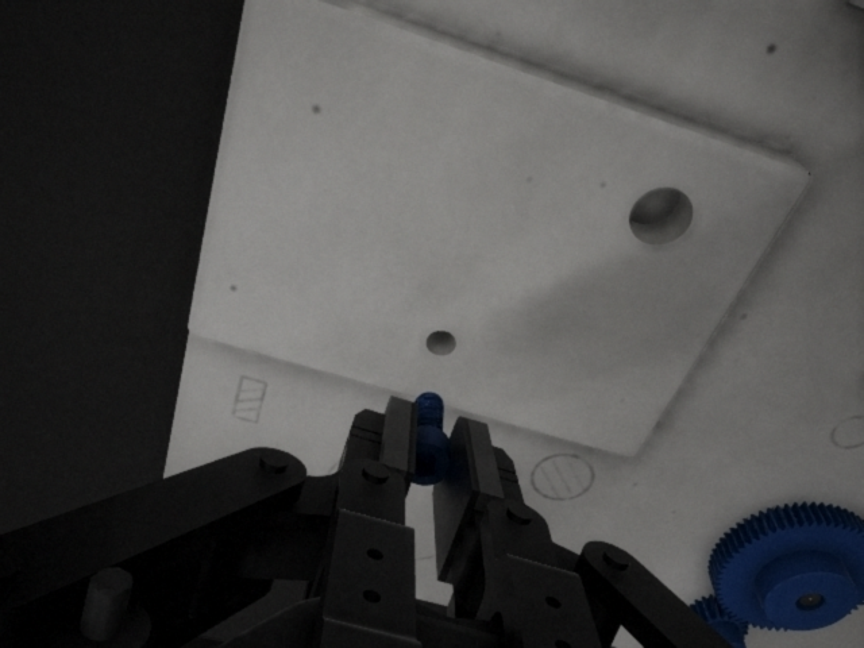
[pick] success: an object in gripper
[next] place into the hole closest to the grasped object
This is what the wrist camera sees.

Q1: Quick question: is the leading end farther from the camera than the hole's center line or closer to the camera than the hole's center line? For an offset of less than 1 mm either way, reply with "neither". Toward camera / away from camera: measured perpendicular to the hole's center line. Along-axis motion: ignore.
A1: neither
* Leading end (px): (429, 404)
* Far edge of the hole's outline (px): (440, 355)
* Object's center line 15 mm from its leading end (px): (426, 435)
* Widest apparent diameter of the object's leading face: 29 px
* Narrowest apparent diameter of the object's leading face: 25 px
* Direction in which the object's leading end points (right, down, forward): [0.04, -0.41, 0.91]
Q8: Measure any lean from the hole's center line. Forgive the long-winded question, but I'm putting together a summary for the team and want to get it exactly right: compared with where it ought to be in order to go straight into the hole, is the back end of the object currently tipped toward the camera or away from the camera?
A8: Toward
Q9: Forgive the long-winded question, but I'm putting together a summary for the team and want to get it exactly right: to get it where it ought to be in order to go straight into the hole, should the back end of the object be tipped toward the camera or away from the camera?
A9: Away
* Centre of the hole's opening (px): (441, 343)
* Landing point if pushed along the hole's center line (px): (433, 341)
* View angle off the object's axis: 30°
